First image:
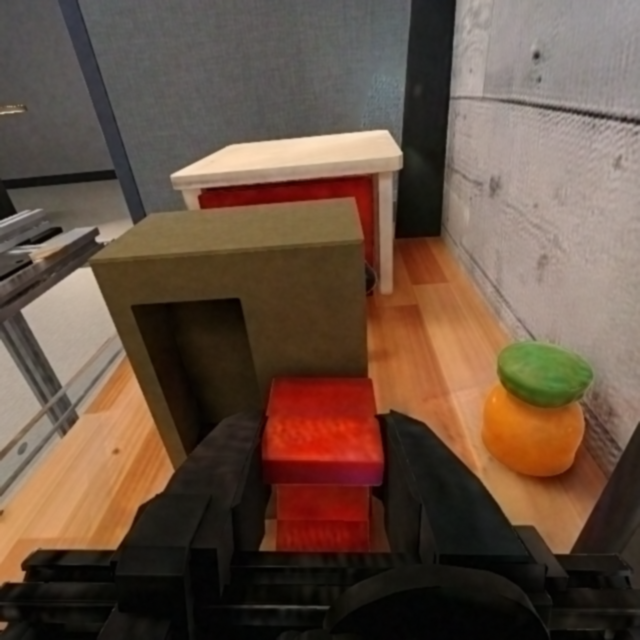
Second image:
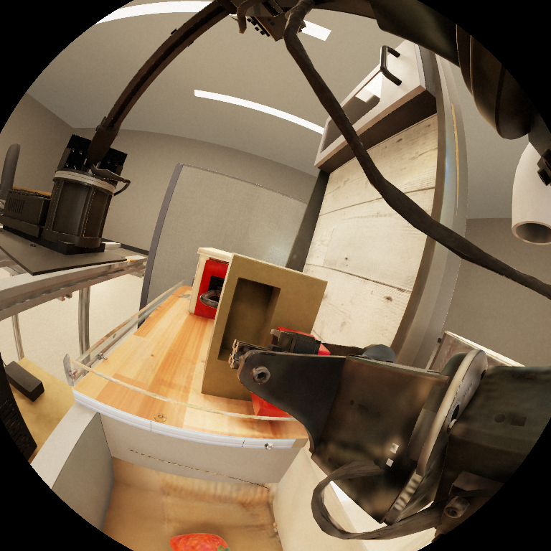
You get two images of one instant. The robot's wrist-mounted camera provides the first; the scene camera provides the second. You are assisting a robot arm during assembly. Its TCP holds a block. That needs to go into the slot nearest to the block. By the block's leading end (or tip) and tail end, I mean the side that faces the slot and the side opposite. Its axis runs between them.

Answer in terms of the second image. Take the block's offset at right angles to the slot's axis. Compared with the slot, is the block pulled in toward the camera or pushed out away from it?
Pushed out

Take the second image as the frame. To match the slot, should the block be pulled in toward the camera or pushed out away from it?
Pulled in

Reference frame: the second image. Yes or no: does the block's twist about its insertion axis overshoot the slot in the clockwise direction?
Yes

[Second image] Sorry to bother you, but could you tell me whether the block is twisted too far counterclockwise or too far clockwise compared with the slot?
Clockwise

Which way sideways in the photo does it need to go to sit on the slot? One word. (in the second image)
left
